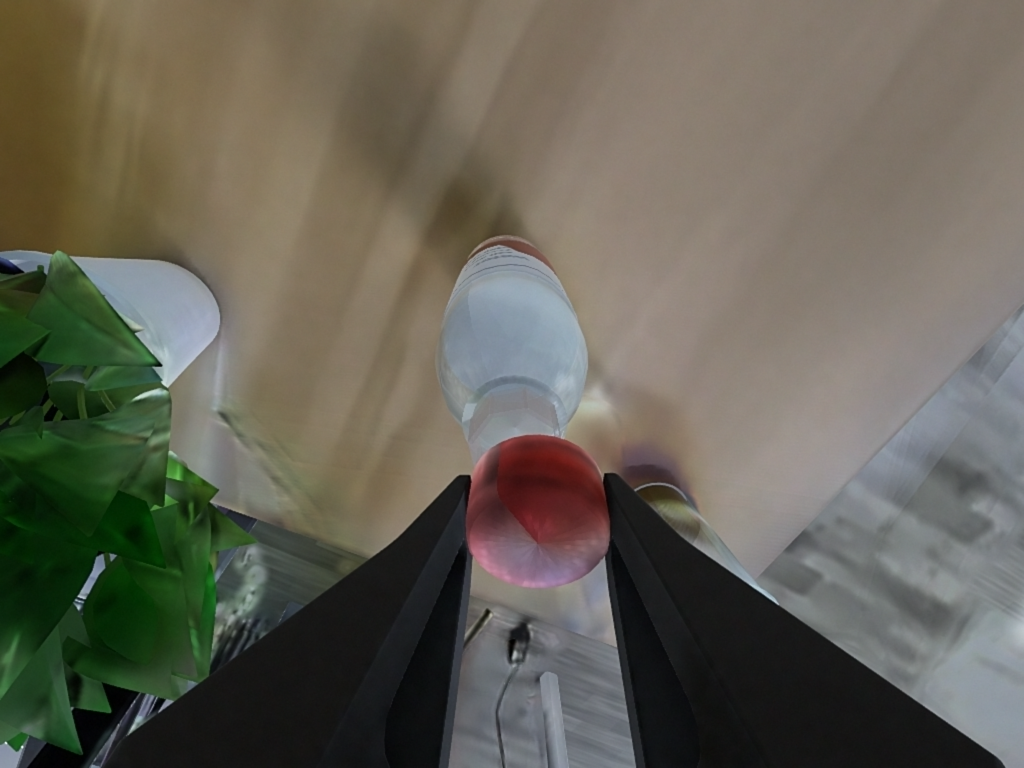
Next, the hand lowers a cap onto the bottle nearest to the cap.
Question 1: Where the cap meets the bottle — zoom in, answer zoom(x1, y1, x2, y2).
zoom(410, 380, 640, 610)
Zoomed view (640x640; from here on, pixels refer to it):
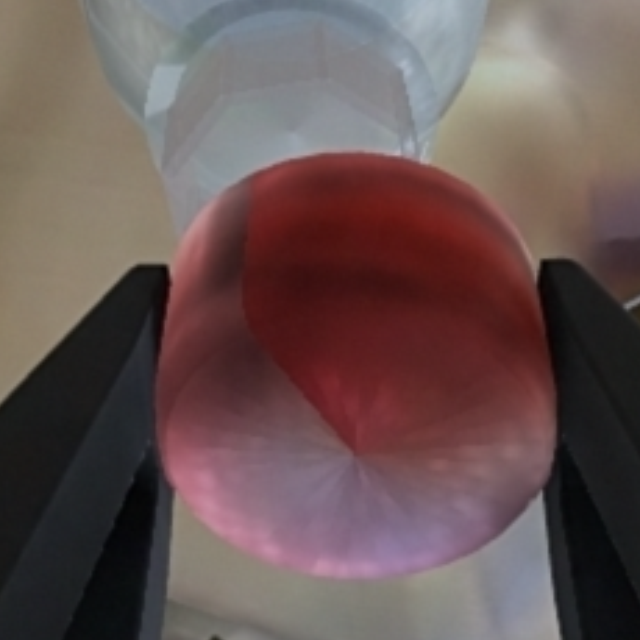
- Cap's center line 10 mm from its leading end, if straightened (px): (362, 375)
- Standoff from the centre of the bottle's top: 16.8 mm
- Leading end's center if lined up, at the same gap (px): (301, 300)
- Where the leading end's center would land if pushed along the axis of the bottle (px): (341, 197)
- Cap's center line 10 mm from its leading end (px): (355, 385)
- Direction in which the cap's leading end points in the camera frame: [0.03, -0.51, 0.86]
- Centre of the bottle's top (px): (295, 197)
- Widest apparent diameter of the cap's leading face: 366 px
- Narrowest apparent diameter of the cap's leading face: 276 px
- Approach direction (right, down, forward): [-0.03, -0.41, 0.91]
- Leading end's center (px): (353, 300)
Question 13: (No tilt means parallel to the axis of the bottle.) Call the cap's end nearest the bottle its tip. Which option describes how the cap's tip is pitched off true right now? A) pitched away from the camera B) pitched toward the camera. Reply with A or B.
B
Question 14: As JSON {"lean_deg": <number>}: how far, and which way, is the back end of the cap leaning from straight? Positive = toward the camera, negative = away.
{"lean_deg": -6}
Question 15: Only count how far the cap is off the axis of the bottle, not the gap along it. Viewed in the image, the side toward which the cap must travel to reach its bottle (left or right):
Left
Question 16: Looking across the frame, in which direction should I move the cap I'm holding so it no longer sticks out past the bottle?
To the left.
